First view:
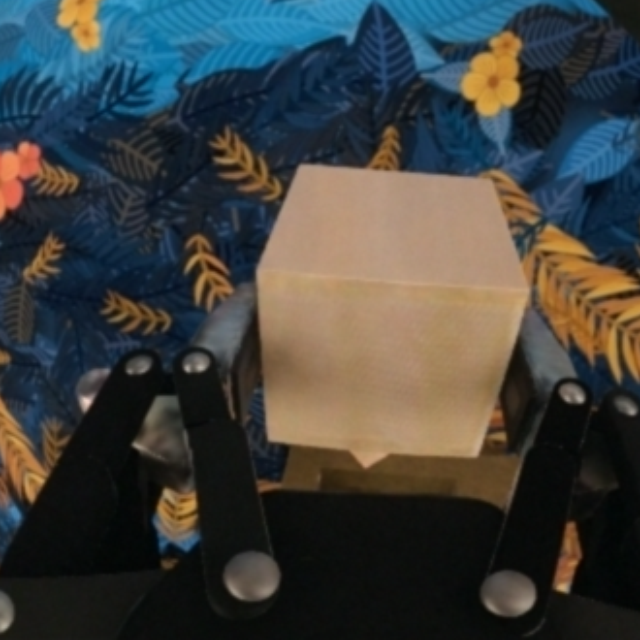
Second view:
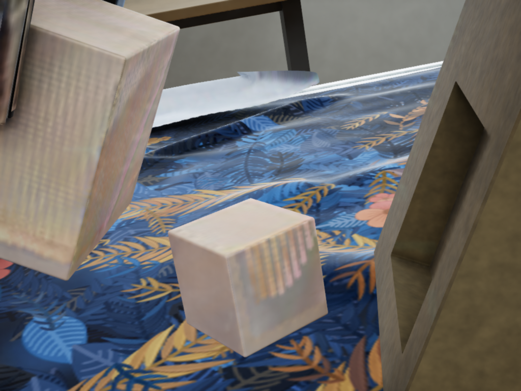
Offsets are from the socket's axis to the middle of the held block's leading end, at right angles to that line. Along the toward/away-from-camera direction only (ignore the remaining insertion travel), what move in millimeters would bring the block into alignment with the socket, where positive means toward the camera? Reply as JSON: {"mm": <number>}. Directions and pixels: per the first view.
{"mm": 3.6}
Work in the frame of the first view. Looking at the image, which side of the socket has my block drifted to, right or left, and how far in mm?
Left, 10.1 mm
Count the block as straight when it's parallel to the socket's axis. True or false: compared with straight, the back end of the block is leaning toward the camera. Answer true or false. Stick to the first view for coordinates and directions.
true
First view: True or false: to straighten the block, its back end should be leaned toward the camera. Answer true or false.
false
